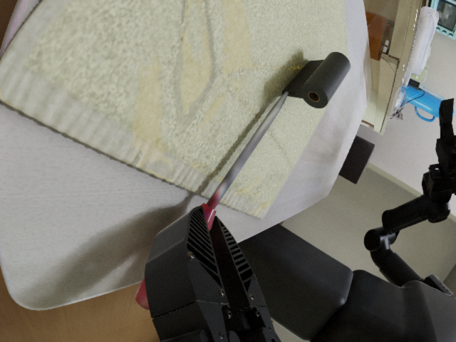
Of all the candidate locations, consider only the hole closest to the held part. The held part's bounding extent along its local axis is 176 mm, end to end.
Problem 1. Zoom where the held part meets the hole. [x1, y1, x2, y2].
[240, 20, 350, 130]
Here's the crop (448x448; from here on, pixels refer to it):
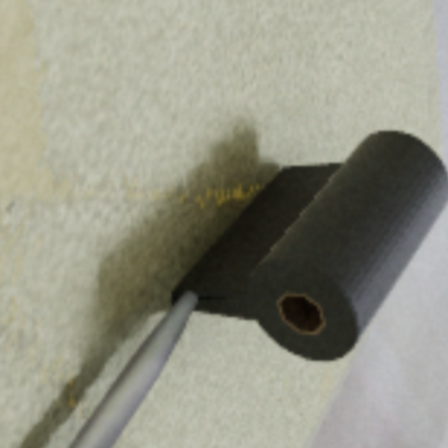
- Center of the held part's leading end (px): x=192, y=295
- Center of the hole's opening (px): x=300, y=312
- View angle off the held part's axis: 55°
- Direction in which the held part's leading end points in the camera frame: [0.56, -0.81, 0.17]
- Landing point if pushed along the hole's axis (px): x=199, y=288
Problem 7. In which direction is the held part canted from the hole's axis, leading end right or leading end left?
Left
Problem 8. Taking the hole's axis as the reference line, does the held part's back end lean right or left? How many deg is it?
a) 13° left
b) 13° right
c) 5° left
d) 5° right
d
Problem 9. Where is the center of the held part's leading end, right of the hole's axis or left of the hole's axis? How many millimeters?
Left, 16.4 mm
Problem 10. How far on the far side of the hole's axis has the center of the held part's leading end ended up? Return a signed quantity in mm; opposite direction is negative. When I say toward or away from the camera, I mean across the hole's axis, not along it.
12.3
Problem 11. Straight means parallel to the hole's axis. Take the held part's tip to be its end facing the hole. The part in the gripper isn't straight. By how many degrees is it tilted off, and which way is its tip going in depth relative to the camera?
5°, tip toward the camera
